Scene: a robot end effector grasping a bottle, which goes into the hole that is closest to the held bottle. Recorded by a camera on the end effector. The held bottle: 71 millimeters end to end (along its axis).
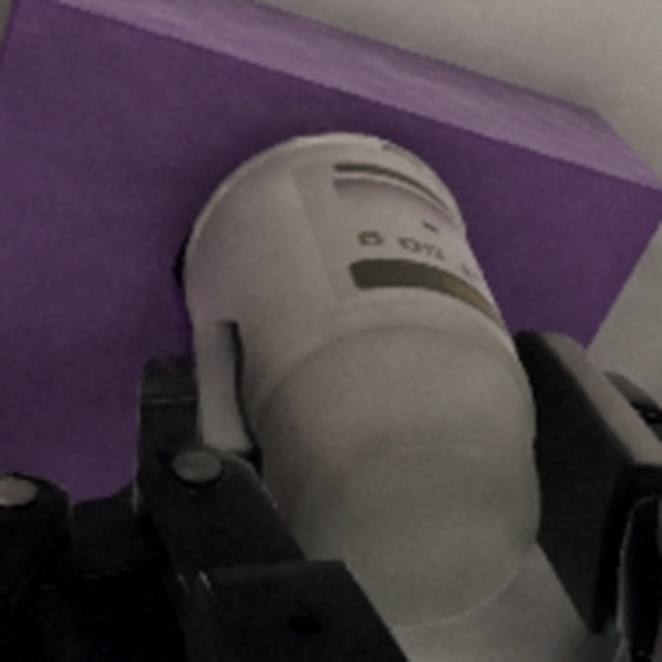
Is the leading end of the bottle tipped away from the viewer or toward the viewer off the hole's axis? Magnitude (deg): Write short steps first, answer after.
If it were straight, the bottle would be seen about 30° from end-on
It's seen about 26° from end-on
Its rear end leans 30 - 26 = 4° toward the viewer, so its leading end points away from the viewer
Answer: Away, 4°

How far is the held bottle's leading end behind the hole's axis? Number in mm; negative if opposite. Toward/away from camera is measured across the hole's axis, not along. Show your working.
Leading end at [323, 267], hole at [309, 291]
Gap along the axis ≈ 4.4 mm
Pushed straight in, it lands at [319, 254]
Its miss has a component of 32.8 px toward the viewer
Scale that way ≈ 5.2 px/mm
Offset = 32.8 / 5.2 = 6.3 mm
Answer: -6.3

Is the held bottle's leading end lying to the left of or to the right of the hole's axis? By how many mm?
Right, 3.2 mm
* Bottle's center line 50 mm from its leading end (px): [379, 433]
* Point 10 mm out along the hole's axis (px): [318, 322]
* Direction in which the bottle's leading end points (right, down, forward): [0.02, -0.37, 0.93]
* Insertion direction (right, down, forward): [0.01, -0.44, 0.90]
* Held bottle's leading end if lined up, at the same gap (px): [313, 304]
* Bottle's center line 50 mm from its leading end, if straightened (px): [383, 459]
